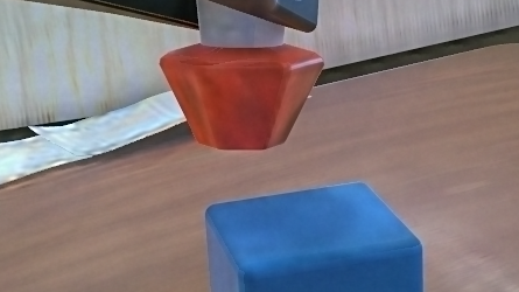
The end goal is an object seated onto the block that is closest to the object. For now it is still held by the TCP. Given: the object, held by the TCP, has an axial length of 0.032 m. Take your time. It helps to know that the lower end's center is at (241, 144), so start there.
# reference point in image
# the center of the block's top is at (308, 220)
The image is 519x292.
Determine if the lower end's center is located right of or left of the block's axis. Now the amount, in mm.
10.9 mm left
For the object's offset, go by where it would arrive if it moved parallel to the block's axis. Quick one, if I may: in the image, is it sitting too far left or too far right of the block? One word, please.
left
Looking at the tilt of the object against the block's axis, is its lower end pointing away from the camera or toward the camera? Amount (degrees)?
12 deg toward
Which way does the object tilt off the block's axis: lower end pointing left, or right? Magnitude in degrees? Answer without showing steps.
4 deg left
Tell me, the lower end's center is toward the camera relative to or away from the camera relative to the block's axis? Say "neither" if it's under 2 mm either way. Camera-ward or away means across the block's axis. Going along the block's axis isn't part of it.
Away
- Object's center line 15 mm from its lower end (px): (241, 59)
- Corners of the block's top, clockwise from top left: (202, 202), (367, 176), (425, 241), (240, 271)
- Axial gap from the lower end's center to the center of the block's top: 8.6 mm
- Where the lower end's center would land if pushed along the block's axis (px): (244, 188)
